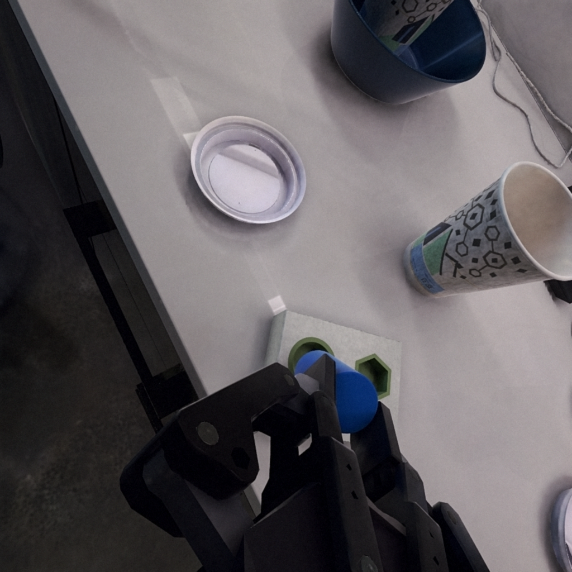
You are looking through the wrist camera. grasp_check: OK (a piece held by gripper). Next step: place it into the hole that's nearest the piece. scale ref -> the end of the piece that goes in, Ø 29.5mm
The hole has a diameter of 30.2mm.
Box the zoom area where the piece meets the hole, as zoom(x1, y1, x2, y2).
zoom(230, 270, 400, 440)
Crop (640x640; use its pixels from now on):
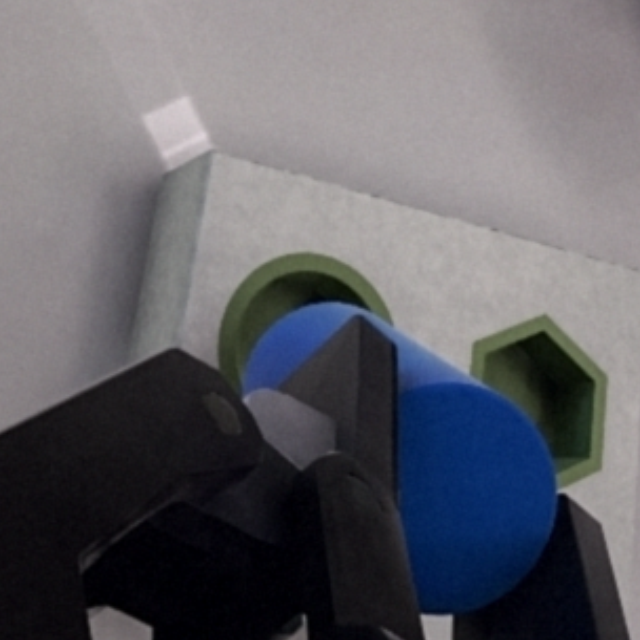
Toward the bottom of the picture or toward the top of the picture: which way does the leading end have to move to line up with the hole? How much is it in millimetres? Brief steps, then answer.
Leading end at [327, 388], hole at [311, 352]
Gap along the axis ≈ 17.0 mm
Pushed straight in, it lands at [284, 393]
Its miss has a component of 36.8 px toward the bottom of the picture
Scale that way ≈ 5.64 px/mm
Offset = 36.8 / 5.64 = 6.5 mm
=> 6.5 mm up
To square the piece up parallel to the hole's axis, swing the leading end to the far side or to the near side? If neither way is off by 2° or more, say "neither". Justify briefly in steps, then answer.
Leading end at [327, 388]
50 mm back along its center line: [418, 476]
If it were straight, that would be at [495, 371]
The difference has a component of 80.2 px to the near side
At about 6.34 px/mm, that's 80.2 / 6.34 = 12.6 mm
Its back end leans asin(12.6 / 50) = 15° that way, so its leading end points to the far side
=> near side
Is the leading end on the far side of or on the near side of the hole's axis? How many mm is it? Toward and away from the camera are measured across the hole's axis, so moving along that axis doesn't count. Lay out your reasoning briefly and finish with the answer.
Leading end at [327, 388], hole at [311, 352]
Gap along the axis ≈ 17.0 mm
Pushed straight in, it lands at [284, 393]
Its miss has a component of 32.2 px to the near side
Scale that way ≈ 4.94 px/mm
Offset = 32.2 / 4.94 = 6.5 mm
=> 6.5 mm to the near side
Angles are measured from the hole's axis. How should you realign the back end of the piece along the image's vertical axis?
Tilt it up
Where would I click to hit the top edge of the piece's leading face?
[319, 302]
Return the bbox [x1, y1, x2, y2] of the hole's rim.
[235, 270, 383, 436]
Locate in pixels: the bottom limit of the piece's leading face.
[335, 475]
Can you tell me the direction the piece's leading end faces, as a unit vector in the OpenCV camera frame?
[-0.16, 0.00, 0.99]
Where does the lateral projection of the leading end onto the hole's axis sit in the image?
[355, 345]
